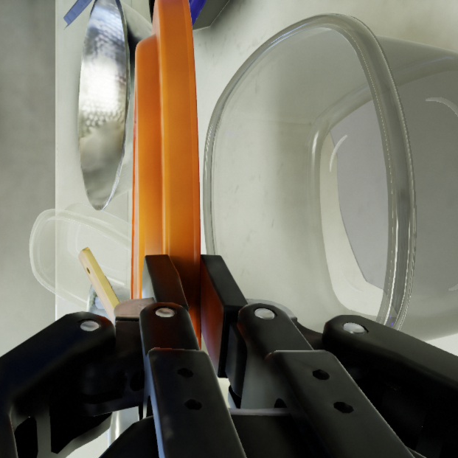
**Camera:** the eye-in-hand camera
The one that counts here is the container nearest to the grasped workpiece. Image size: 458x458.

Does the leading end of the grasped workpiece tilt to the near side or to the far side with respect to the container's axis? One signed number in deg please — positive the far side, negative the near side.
-16
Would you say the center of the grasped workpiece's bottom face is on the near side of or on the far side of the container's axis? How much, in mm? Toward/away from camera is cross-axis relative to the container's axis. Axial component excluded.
Near side, 16 mm
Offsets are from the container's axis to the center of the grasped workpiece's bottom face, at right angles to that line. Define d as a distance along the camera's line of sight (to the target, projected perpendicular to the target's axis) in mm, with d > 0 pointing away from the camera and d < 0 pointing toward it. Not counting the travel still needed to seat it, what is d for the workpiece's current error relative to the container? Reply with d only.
-16
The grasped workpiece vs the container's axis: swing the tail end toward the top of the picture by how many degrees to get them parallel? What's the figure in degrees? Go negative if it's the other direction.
-1
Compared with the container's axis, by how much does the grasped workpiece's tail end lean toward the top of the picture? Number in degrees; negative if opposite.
1
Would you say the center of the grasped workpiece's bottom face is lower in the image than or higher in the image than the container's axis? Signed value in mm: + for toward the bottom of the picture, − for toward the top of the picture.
0
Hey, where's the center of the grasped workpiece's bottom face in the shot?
[174, 204]
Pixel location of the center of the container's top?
[270, 203]
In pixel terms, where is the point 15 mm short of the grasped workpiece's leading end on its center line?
[143, 204]
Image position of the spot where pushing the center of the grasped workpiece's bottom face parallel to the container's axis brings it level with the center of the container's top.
[287, 204]
